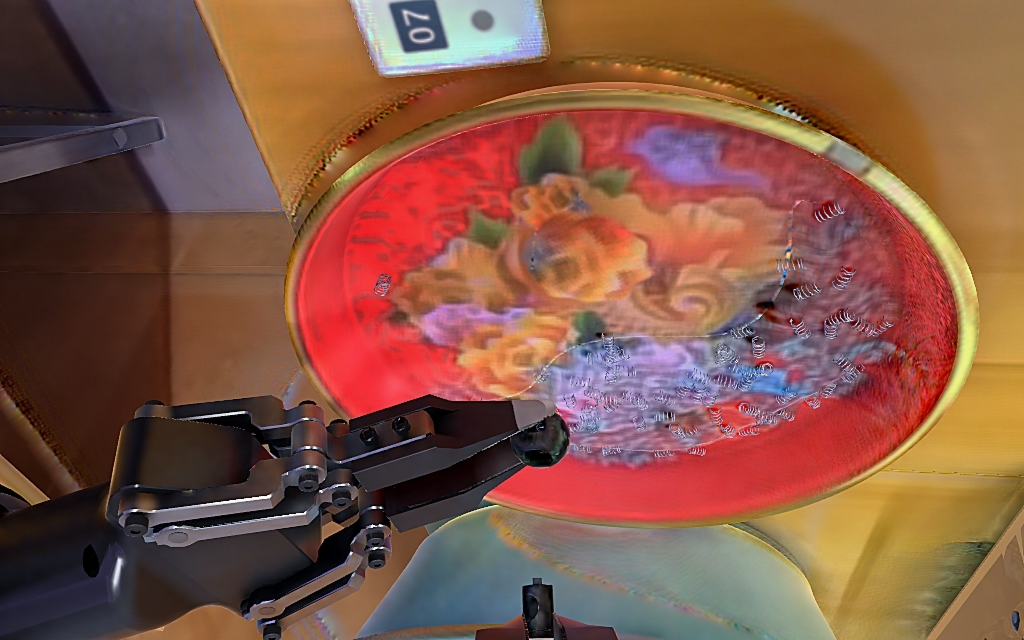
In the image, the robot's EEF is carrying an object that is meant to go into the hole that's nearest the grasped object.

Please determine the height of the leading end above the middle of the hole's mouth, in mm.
37.9 mm
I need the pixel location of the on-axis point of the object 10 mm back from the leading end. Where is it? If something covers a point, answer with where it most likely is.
(538, 617)
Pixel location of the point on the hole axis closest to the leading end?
(523, 580)
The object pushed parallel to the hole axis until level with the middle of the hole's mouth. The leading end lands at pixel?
(550, 455)
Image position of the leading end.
(537, 578)
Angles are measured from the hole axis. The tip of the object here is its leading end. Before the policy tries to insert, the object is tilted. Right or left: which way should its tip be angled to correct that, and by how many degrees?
Right, 8.8 degrees
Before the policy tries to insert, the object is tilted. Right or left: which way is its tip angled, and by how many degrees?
Left, 8.8 degrees
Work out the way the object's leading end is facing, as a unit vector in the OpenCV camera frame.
[-0.03, -0.90, 0.43]
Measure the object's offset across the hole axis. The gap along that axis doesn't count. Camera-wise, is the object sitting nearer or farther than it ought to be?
nearer
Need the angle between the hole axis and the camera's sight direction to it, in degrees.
59.8°
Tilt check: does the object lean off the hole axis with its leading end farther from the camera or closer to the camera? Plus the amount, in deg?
closer, 14.4°
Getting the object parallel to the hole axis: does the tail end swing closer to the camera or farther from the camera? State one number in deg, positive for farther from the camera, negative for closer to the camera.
-14.4
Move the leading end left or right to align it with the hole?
left
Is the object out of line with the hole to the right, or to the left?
right
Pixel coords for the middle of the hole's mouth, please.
(537, 457)
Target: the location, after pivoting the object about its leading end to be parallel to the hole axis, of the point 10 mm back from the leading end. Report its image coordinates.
(532, 615)
